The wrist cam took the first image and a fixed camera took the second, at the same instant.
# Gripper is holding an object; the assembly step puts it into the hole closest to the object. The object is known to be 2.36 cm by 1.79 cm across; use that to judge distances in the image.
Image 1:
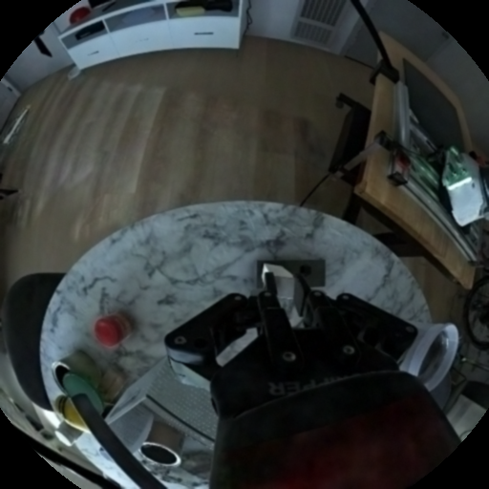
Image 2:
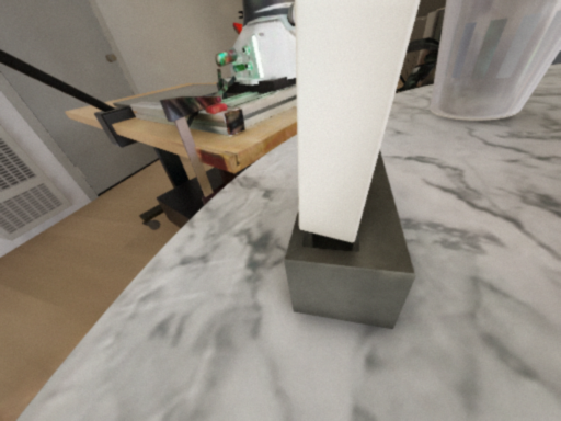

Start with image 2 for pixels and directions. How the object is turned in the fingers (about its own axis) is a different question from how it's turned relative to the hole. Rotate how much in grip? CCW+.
+7°
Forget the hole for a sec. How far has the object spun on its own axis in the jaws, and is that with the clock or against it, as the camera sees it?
7 degrees with the clock
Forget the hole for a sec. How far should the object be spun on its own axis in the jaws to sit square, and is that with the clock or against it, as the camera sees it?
7 degrees against the clock
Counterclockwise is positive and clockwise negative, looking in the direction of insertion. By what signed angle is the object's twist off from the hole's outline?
-9°
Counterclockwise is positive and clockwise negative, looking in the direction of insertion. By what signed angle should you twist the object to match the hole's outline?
+9°
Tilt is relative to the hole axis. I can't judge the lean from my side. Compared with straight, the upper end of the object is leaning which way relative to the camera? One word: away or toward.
toward
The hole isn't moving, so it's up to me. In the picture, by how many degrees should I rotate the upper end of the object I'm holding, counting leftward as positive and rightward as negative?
4°
